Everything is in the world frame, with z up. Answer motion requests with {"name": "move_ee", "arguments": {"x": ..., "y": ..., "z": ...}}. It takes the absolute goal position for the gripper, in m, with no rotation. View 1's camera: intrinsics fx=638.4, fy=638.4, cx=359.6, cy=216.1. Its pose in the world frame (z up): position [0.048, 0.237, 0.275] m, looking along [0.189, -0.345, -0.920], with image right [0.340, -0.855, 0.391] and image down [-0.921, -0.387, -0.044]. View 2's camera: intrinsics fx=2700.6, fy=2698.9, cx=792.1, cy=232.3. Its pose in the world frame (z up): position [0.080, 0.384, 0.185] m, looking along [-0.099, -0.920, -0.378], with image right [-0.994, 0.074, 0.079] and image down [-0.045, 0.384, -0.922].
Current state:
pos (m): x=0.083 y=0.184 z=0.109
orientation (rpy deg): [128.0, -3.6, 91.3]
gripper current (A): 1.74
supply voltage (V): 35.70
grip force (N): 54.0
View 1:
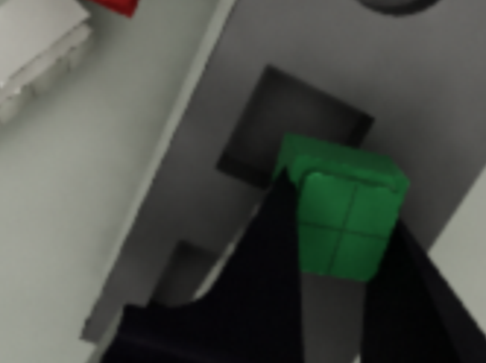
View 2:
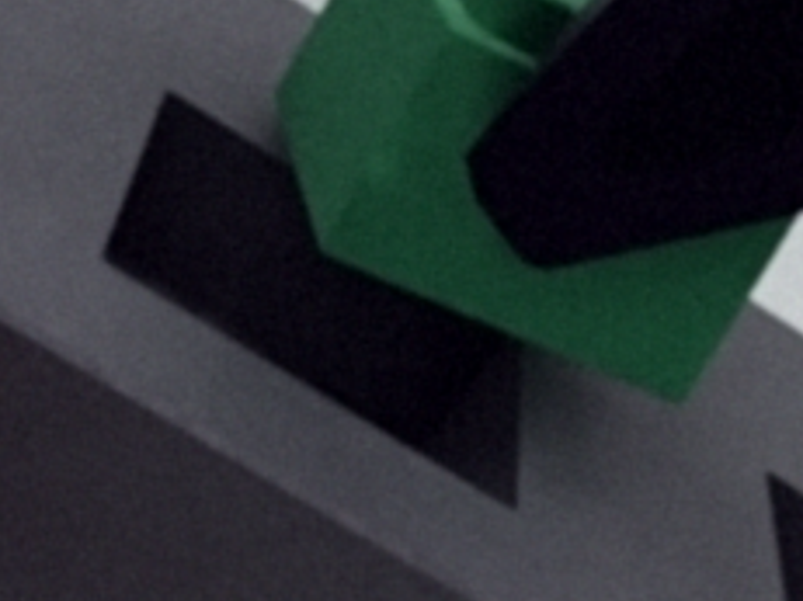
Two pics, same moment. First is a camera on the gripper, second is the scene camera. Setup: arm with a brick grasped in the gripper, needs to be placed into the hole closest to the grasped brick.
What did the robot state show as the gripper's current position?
x=0.083 y=0.184 z=0.109
